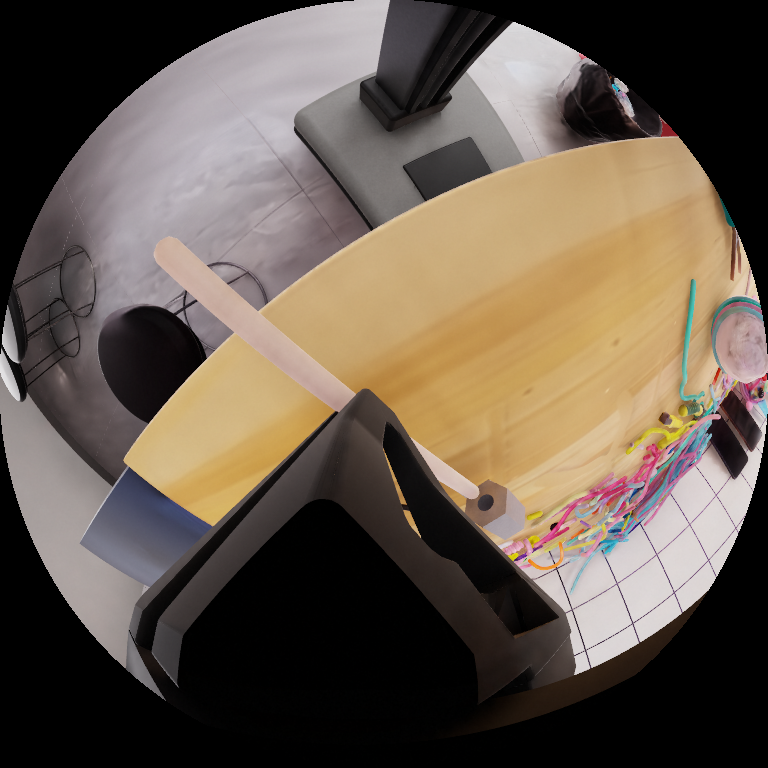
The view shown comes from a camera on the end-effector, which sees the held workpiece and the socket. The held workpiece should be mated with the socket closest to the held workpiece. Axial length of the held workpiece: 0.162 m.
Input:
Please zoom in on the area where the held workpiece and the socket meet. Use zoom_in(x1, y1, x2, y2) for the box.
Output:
zoom_in(440, 450, 540, 550)
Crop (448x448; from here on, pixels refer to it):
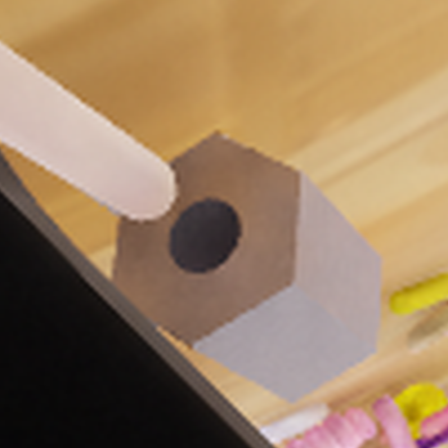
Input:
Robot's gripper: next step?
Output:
Swing the held workpiece's back end 4 deg toward the top of the picture, pivoting on its leading end. Move the held workpiece 3.6 mm right and 5.7 mm toward the bottom of the picture. Then push it straight in.
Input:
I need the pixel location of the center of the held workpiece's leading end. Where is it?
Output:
(155, 196)
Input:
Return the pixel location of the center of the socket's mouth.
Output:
(204, 235)
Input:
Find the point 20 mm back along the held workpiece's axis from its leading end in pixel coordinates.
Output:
(85, 148)
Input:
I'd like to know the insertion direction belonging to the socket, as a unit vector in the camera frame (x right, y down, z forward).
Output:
[0.64, 0.61, 0.47]
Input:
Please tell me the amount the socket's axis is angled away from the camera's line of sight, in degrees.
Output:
29 deg
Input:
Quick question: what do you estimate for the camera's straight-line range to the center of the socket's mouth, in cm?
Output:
14.8 cm
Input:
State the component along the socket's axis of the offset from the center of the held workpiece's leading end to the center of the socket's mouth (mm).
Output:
3.9 mm
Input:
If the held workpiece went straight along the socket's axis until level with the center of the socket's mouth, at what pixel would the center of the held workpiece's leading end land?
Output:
(168, 206)
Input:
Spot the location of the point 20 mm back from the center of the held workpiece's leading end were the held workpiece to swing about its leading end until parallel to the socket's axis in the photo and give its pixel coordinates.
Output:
(81, 137)
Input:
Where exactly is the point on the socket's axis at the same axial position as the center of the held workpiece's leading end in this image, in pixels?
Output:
(192, 226)
